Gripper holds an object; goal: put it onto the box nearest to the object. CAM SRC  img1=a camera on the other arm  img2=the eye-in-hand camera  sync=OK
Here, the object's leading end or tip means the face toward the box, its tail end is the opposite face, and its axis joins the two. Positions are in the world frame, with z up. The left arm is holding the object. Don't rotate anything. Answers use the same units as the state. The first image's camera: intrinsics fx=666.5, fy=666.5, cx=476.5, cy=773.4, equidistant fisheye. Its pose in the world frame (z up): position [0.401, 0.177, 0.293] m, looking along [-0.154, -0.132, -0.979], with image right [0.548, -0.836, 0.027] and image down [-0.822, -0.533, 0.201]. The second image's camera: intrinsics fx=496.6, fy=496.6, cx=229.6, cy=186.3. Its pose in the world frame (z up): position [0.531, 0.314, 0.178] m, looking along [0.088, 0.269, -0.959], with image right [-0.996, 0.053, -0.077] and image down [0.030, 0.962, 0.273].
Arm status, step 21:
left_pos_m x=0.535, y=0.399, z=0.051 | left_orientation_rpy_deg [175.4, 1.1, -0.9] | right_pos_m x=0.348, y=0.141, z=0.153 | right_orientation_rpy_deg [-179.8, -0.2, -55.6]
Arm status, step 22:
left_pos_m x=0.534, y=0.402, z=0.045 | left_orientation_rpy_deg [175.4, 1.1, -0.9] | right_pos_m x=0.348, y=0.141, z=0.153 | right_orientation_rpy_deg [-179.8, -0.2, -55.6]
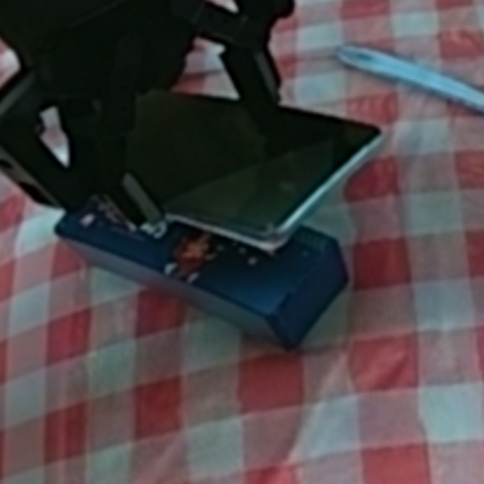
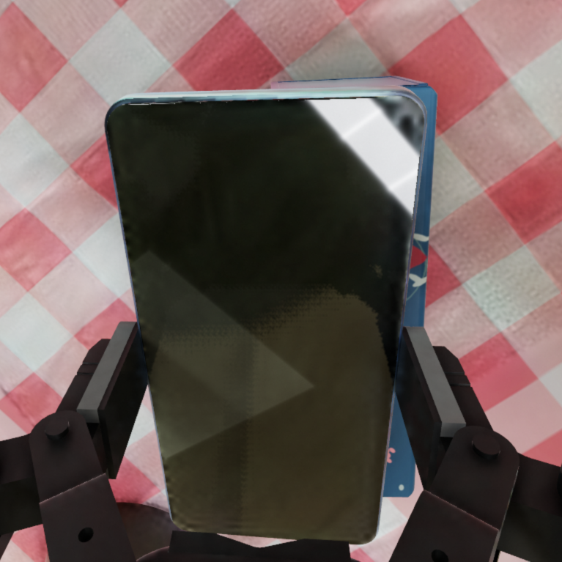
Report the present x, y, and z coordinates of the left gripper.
x=0.534, y=0.402, z=0.045

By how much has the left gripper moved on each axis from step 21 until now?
x=-0.001, y=0.003, z=-0.006

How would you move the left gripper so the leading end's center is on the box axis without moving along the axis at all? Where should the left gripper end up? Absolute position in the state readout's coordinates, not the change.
x=0.505, y=0.407, z=0.045

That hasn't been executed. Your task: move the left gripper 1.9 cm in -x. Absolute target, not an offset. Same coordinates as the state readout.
x=0.515, y=0.402, z=0.045
